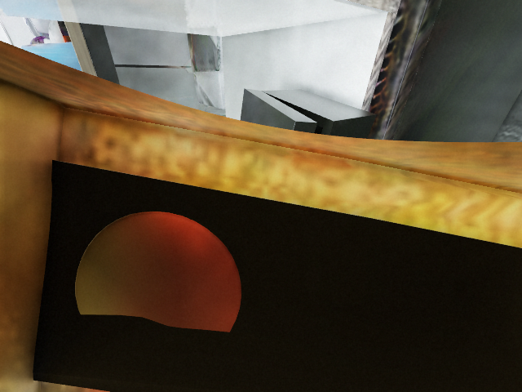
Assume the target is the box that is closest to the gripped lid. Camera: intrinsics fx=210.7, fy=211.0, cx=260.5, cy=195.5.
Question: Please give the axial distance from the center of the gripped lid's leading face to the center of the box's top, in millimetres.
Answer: 13 mm
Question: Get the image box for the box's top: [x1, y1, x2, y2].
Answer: [253, 90, 334, 218]
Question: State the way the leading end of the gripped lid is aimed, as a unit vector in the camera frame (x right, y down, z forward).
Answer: [0.89, -0.11, 0.44]
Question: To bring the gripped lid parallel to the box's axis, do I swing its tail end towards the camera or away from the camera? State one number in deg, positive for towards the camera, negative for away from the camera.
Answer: +5
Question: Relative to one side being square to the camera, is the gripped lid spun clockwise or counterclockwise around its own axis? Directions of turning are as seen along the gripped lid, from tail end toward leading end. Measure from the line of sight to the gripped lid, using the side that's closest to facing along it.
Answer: Clockwise
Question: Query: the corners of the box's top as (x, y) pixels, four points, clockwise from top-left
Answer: (260, 90), (334, 120), (305, 218), (253, 172)
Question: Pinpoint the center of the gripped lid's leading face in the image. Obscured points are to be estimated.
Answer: (271, 155)
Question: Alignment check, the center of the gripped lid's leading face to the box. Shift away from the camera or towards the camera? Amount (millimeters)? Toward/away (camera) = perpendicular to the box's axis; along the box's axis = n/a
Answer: Towards, 1 mm
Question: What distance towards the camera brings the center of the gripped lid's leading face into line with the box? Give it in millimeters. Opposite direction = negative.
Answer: +1
